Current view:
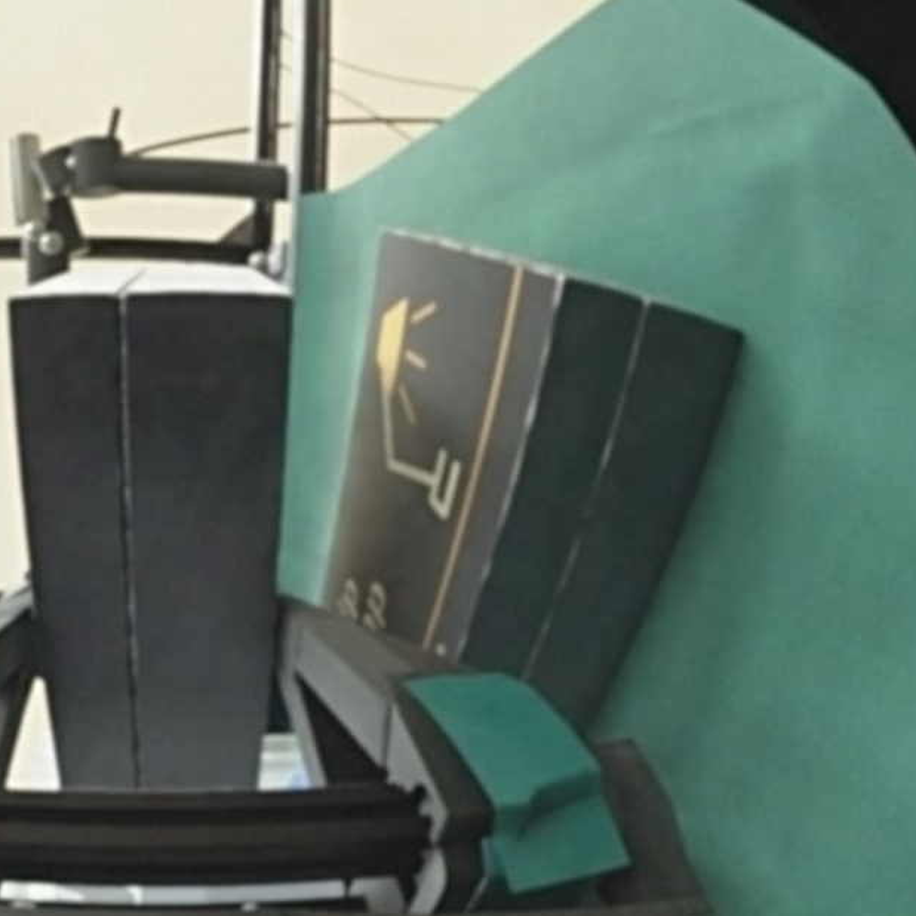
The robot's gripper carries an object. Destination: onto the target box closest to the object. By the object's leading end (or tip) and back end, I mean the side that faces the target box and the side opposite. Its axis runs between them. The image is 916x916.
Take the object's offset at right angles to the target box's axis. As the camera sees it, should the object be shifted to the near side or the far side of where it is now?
the near side

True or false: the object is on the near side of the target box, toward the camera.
False

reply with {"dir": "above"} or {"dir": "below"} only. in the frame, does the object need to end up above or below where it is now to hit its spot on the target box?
{"dir": "above"}

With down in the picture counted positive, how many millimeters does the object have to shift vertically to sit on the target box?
-6.6 mm

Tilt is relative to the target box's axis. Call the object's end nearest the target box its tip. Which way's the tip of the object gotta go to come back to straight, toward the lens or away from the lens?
Away

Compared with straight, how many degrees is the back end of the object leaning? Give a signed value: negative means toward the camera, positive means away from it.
+6°

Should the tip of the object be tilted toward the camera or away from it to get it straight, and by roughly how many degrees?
Away from the camera, 6°
